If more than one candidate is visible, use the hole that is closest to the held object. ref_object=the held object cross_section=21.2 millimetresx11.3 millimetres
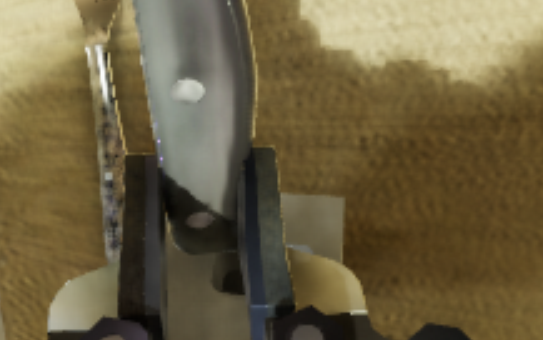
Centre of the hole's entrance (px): (263, 268)
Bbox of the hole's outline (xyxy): [209, 238, 315, 300]
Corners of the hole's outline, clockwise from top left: (218, 238), (315, 245), (311, 300), (209, 292)
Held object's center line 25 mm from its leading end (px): (211, 174)
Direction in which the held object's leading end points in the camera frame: [0.00, 0.64, 0.77]
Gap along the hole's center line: 12.5 mm
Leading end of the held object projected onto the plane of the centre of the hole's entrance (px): (222, 263)
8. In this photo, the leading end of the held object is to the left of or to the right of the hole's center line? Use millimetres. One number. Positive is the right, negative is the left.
-10.0
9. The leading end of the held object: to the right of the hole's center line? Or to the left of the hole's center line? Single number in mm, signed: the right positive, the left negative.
-10.0
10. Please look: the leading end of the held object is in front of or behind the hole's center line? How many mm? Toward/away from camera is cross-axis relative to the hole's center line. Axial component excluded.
3.6 mm behind
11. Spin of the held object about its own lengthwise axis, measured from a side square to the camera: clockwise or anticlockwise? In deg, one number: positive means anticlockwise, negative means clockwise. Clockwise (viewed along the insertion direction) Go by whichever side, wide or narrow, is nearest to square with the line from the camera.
2
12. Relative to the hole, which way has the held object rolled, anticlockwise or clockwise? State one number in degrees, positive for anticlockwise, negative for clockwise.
15
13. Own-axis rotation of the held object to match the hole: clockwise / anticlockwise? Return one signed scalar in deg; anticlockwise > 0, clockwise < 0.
-15
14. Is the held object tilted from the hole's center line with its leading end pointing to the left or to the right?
Left
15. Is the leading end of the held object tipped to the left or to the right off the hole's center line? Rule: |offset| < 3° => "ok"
Left
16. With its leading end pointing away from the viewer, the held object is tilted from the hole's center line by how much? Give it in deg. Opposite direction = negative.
0
